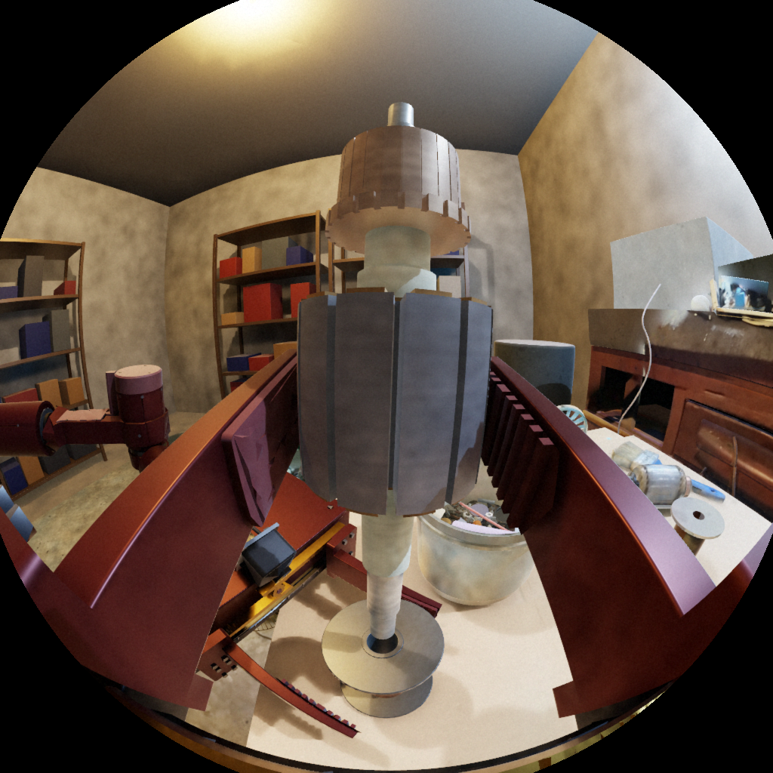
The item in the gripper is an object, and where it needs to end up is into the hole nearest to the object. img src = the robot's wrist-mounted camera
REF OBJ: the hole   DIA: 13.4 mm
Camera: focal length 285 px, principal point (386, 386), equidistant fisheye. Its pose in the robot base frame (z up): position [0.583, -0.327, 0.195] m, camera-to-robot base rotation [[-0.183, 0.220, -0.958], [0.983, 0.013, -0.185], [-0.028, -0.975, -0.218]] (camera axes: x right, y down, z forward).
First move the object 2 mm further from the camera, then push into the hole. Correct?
Not yet. Swing the object's top 4° to the left and 3° nearer to the camera, pivoting on its bottom. Then make that move, and push it straight in.

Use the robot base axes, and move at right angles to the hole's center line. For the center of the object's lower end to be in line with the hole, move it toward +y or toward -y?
-y

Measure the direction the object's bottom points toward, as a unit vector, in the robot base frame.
[0.07, -0.05, -1.00]

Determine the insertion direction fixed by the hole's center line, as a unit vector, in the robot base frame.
[0.00, 0.00, -1.00]

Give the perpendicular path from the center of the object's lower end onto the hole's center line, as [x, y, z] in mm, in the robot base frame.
[-2.0, -0.9, 0.0]
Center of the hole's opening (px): (382, 641)
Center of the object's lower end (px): (382, 631)
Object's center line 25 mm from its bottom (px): (384, 597)
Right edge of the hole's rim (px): (397, 639)
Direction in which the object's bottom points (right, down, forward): [-0.03, 0.99, 0.16]
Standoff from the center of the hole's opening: 15 mm
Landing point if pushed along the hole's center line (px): (383, 644)
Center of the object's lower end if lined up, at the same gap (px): (381, 627)
